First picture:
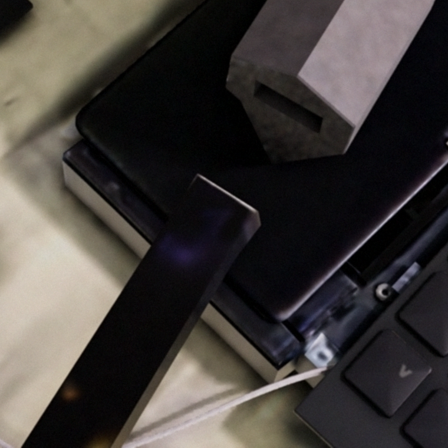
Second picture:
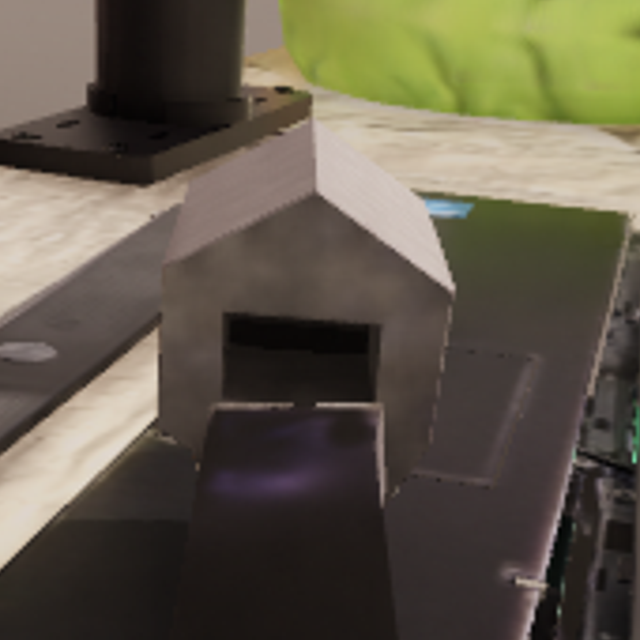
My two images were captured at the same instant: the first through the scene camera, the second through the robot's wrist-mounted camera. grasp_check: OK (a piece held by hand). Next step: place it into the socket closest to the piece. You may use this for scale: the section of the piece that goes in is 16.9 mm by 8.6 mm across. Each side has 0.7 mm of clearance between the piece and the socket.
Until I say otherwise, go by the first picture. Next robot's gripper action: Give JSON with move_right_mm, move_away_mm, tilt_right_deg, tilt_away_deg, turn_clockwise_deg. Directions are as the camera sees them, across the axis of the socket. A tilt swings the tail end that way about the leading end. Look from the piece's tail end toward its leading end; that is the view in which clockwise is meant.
{"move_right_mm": 0.2, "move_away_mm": 0.2, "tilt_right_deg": 0, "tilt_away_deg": -1, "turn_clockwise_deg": 7}

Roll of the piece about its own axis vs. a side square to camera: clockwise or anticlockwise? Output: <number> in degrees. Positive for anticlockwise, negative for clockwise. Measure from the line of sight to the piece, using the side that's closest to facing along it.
13
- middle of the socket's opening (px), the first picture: [287, 107]
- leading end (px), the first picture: [230, 197]
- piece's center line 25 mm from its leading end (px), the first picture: [172, 289]
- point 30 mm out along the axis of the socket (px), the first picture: [222, 212]
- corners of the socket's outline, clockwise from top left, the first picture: [255, 79], [324, 118], [319, 134], [251, 95]
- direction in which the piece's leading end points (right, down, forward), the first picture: [0.51, -0.79, 0.34]
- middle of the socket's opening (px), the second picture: [300, 362]
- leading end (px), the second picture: [298, 444]
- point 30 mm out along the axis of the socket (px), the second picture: [300, 462]
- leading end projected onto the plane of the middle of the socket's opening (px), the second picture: [299, 360]
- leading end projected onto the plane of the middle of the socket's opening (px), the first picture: [287, 106]
